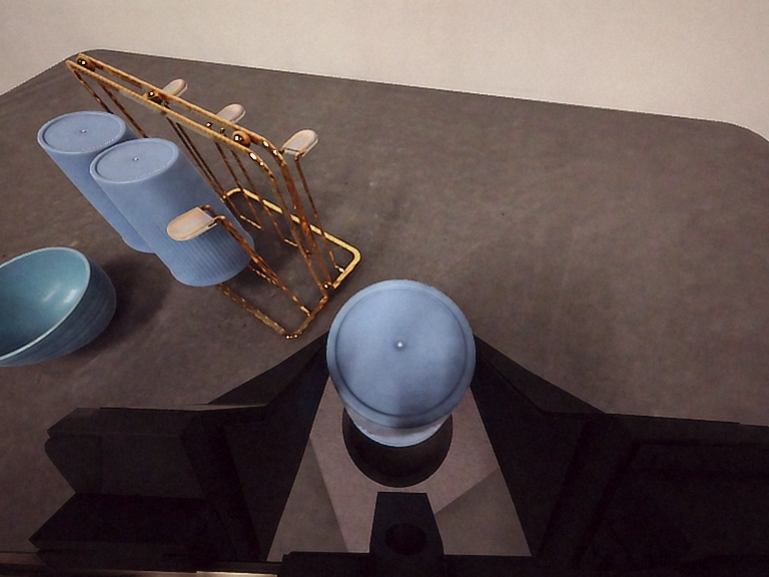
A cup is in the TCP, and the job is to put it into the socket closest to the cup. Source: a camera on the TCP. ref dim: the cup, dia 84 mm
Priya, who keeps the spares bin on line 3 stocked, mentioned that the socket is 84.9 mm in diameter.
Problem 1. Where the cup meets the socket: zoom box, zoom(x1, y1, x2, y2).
zoom(260, 270, 550, 560)
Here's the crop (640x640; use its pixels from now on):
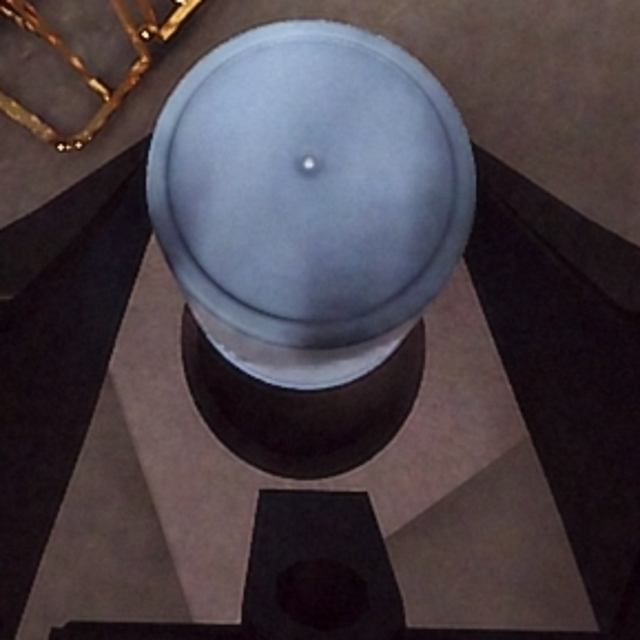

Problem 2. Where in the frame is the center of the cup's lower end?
[303, 244]

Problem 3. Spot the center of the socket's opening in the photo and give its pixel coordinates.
[302, 327]

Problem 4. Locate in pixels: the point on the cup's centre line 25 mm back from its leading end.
[303, 234]

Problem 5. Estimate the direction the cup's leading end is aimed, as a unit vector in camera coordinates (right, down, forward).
[0.04, 0.45, 0.89]

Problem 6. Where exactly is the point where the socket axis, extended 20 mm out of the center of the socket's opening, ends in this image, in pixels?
[303, 327]

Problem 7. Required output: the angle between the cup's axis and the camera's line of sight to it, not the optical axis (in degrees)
7°

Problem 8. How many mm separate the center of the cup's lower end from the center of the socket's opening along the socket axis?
Can't tell exactly from nearly end-on: about 4 to 27 mm. A side view would settle it.

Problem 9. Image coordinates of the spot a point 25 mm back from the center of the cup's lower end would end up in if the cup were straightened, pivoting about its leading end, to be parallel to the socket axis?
[304, 233]

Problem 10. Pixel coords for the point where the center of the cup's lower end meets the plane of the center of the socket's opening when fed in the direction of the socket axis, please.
[302, 251]

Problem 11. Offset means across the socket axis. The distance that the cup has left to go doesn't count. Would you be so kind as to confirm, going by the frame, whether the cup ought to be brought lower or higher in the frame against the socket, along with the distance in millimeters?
Lower, 25.2 mm

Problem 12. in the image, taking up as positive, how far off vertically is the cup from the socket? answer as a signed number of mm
+25.2 mm
